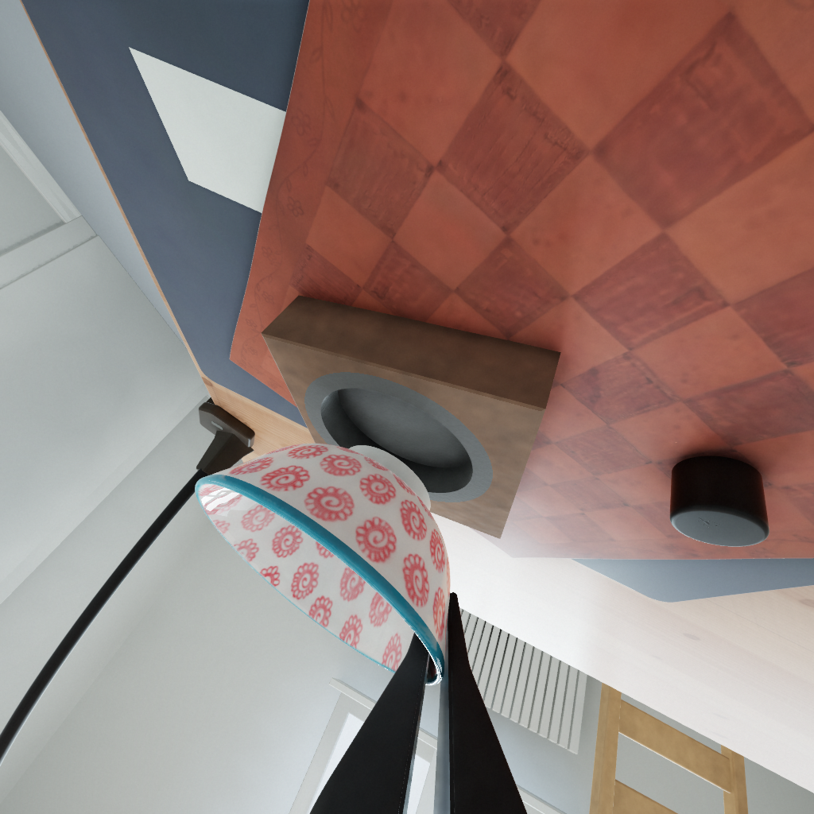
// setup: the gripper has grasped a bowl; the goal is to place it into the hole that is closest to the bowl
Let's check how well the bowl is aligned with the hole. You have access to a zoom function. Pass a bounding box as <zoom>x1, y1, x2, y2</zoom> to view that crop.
<zoom>240, 380, 580, 720</zoom>
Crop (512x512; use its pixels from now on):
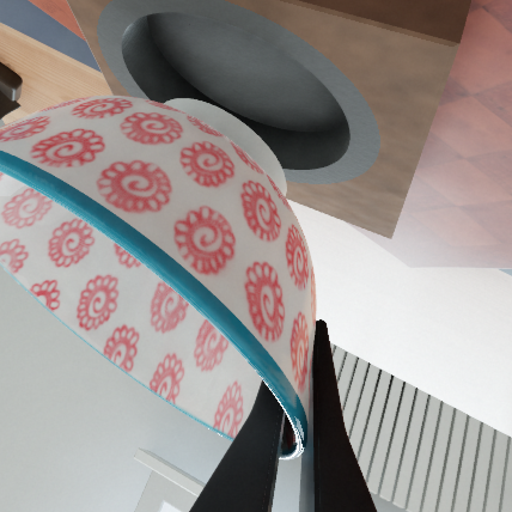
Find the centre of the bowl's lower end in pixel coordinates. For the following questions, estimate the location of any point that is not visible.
[220, 153]
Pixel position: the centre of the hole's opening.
[230, 100]
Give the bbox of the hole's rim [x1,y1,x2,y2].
[121, 12, 349, 169]
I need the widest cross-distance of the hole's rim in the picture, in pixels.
252 px
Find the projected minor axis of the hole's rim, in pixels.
116 px
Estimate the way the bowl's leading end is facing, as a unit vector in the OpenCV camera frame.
[0.50, -0.59, 0.63]
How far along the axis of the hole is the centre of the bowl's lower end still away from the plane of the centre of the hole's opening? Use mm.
16.4 mm
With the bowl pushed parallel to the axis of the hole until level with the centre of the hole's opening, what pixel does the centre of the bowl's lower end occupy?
[241, 113]
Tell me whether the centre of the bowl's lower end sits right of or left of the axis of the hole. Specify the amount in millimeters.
right, 5.5 mm
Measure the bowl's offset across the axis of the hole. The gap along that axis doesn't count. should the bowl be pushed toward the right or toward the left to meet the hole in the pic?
toward the left
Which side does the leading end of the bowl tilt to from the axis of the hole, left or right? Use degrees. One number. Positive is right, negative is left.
9
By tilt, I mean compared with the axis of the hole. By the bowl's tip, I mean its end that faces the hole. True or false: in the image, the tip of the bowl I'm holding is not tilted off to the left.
True
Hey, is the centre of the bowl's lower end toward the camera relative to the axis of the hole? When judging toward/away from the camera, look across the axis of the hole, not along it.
no
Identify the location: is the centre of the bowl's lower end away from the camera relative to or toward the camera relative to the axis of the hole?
away
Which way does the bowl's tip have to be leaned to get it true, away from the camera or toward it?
Toward
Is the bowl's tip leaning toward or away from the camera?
It's leaning away from the camera.
